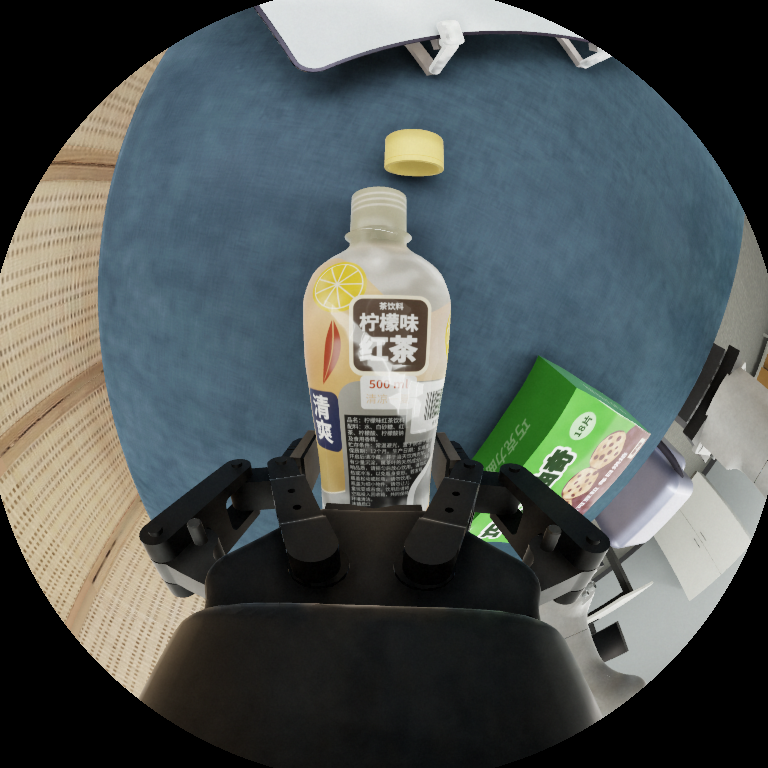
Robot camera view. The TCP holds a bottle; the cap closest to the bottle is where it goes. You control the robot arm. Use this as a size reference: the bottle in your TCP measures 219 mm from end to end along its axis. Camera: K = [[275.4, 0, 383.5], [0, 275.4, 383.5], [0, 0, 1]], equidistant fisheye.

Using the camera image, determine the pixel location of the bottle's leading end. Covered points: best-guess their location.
[379, 199]
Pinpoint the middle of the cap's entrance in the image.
[414, 168]
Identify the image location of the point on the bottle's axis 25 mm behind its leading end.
[378, 246]
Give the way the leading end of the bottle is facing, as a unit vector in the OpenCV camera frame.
[0.01, -0.98, -0.20]
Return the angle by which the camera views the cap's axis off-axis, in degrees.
72
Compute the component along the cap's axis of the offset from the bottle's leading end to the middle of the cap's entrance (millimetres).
21
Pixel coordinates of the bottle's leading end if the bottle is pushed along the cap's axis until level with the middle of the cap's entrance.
[379, 160]
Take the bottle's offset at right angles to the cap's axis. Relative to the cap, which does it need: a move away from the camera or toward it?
away
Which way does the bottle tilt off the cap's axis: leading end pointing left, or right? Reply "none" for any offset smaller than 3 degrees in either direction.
none
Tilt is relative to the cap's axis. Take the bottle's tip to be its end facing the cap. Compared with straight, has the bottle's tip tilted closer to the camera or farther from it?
Farther from the camera.
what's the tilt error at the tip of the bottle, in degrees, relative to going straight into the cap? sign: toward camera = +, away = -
-16°
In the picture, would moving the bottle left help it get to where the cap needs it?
No
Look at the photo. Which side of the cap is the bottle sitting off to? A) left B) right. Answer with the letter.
A
